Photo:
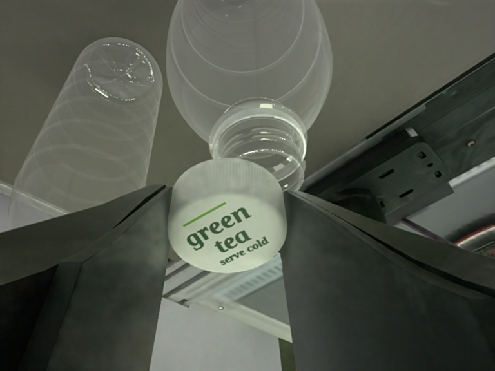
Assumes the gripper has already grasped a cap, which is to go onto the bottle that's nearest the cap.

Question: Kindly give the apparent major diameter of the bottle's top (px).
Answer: 83

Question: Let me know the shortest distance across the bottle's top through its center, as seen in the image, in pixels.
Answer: 59

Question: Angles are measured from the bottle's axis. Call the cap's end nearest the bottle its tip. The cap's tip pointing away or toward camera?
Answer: away

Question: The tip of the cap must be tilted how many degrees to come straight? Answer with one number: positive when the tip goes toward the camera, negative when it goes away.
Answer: +7°

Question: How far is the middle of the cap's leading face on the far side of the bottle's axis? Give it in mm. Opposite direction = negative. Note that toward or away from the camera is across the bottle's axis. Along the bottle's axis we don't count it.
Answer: -3.2

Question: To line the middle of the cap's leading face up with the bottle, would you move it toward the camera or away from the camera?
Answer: Away

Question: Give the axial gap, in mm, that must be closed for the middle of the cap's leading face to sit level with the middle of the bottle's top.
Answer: 10.9 mm

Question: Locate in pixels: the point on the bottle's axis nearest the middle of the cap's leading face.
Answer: [265, 208]

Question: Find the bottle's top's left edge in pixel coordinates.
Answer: [220, 183]

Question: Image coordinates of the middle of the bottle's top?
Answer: [262, 180]

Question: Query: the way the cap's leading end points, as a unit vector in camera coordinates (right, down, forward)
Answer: [-0.05, -0.63, 0.78]
